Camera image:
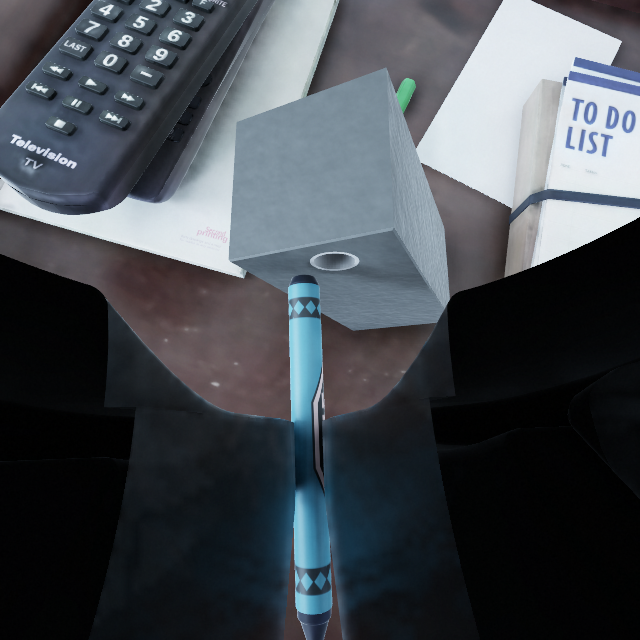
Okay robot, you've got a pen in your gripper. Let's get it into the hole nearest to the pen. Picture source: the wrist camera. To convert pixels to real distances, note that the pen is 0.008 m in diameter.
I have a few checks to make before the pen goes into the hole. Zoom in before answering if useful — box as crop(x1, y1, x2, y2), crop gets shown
crop(220, 240, 380, 400)
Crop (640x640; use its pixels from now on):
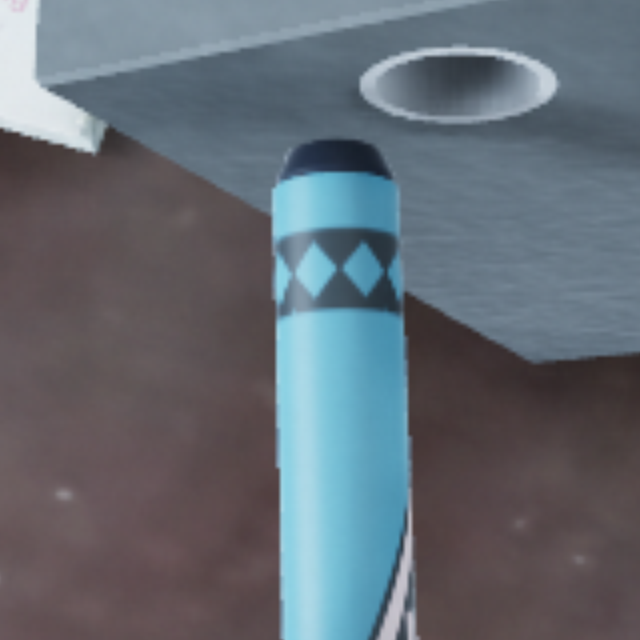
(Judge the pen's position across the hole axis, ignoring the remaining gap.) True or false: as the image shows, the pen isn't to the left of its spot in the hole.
False
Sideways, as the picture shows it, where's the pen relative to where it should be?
Too far left
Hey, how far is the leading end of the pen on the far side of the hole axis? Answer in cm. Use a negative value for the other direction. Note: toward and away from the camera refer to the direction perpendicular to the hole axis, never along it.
0.0
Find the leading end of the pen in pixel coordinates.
[334, 145]
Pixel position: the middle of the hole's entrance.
[458, 87]
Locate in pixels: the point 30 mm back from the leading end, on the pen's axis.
[349, 621]
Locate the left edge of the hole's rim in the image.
[374, 86]
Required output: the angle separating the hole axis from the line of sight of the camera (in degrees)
68°
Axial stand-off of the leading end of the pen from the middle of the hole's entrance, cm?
0.4 cm
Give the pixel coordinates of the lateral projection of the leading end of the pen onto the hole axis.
[458, 144]
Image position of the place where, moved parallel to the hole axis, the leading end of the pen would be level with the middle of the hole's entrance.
[334, 88]
